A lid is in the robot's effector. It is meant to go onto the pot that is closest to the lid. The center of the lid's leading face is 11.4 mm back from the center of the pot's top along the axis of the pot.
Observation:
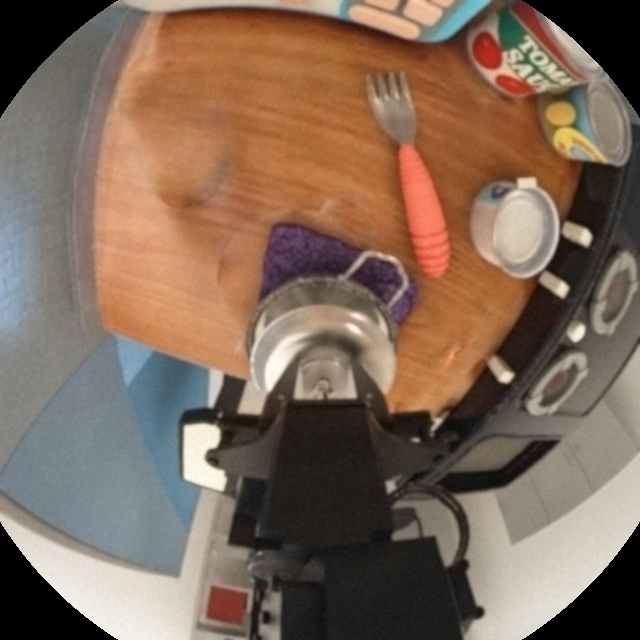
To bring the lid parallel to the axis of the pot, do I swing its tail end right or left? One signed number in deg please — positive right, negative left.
0

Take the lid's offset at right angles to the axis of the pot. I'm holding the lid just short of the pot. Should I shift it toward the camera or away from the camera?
I should shift it toward the camera.

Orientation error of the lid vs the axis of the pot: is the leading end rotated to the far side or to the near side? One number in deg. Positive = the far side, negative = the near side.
6

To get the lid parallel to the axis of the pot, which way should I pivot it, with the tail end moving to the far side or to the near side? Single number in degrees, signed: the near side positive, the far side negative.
-6

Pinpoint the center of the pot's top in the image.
(321, 351)

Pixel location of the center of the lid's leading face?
(322, 373)

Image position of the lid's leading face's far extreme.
(322, 423)

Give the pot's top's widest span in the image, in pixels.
151

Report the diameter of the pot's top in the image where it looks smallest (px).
125

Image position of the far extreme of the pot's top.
(321, 403)

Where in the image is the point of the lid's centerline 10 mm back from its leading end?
(322, 382)

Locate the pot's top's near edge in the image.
(321, 277)

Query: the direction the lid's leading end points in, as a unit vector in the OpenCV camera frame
[0.01, -0.40, 0.91]

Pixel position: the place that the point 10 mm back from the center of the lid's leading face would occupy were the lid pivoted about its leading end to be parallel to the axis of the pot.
(322, 384)

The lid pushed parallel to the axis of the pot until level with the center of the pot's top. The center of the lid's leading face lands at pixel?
(322, 362)

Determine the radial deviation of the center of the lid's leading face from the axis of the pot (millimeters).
10
